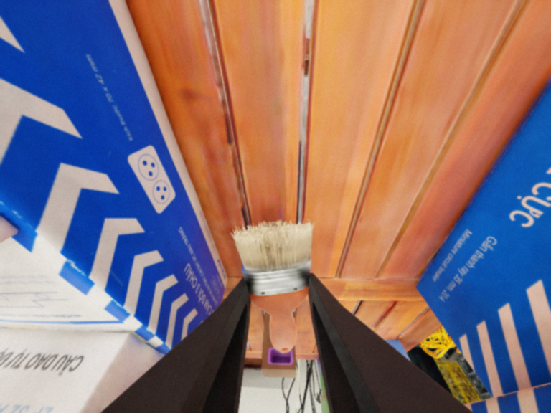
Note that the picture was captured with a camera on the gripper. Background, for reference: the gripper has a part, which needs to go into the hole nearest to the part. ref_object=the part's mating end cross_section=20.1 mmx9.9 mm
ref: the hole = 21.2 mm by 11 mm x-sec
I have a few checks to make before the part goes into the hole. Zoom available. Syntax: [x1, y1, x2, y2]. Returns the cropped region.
[250, 300, 350, 400]
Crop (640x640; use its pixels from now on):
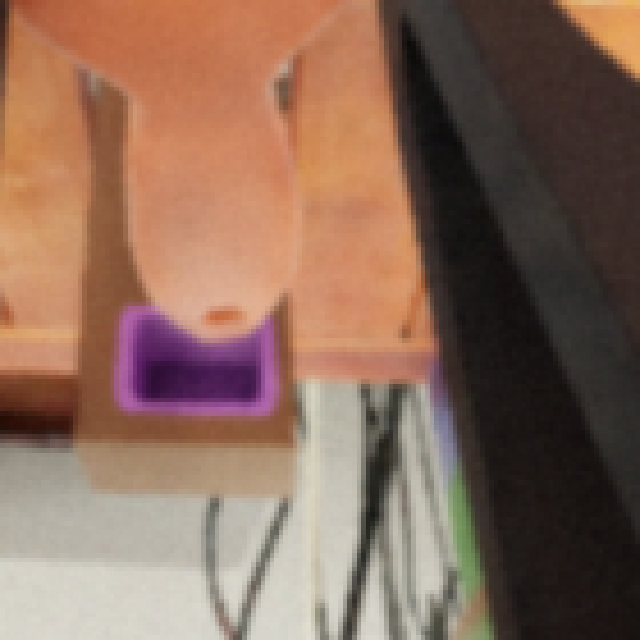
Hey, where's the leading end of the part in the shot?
(222, 312)
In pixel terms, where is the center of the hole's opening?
(196, 358)
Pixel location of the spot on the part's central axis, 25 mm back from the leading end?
(217, 254)
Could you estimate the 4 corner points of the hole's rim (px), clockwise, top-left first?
(134, 315), (258, 318), (261, 404), (130, 401)
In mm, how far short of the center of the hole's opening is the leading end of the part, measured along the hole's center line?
Hard to tell from nearly end-on: about 16 to 41 mm. A side view would settle it.
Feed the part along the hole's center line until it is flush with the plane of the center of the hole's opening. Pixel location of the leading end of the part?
(227, 356)
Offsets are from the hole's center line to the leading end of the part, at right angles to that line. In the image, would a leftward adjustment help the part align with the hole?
Yes
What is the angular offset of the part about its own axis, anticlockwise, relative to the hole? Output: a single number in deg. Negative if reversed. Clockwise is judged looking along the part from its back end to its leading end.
7
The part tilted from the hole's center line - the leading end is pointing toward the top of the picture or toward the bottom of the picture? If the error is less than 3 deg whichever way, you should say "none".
none
